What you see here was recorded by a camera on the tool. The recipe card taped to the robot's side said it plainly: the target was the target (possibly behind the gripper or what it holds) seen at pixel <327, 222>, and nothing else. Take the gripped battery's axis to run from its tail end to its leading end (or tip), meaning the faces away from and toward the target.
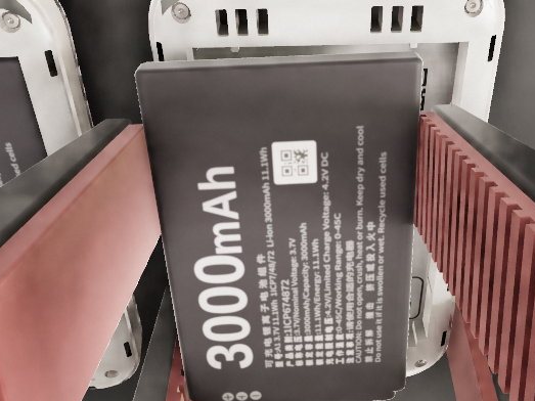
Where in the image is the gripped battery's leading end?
(289, 244)
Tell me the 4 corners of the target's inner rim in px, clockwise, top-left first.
(183, 45), (470, 38), (427, 345), (226, 351)
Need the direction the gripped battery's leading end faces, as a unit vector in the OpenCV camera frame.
[-0.05, -0.50, 0.87]
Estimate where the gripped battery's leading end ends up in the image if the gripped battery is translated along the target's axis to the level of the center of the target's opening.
(289, 224)
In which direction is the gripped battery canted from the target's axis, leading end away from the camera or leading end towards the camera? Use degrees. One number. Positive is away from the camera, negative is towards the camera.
9
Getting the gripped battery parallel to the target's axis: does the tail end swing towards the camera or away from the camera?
away
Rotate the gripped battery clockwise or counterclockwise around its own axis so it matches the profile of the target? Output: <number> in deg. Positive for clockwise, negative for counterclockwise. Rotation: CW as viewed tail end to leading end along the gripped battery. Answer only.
1
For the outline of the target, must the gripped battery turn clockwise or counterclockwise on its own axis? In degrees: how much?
1 degree clockwise
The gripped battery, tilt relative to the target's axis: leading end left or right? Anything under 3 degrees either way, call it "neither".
neither
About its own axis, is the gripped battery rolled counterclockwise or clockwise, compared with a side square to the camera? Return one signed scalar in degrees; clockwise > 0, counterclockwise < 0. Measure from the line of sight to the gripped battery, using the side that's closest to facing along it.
-1
